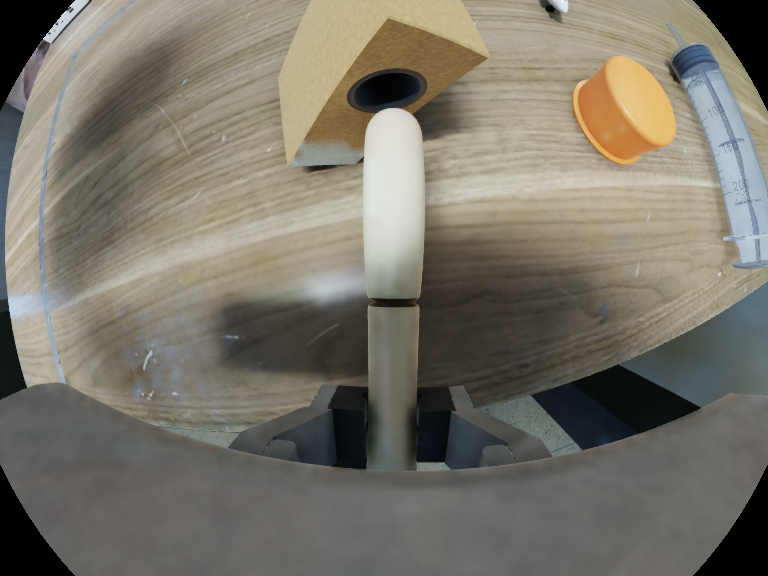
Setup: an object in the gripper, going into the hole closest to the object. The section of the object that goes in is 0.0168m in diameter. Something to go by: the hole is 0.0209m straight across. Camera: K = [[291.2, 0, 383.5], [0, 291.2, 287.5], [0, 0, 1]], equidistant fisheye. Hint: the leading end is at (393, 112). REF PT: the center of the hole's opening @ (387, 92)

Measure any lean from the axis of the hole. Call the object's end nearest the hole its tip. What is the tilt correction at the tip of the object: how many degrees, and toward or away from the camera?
5° toward the camera

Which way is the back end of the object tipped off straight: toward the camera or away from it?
The back end is tipped toward the camera.

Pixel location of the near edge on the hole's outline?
(382, 74)

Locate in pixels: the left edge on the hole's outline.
(354, 101)

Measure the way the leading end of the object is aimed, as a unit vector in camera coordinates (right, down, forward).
[0.01, -1.00, -0.01]

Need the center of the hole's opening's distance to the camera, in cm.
9.6 cm

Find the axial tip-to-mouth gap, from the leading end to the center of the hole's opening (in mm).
8 mm

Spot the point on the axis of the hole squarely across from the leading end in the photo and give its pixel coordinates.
(392, 112)

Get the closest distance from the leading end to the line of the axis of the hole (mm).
0 mm
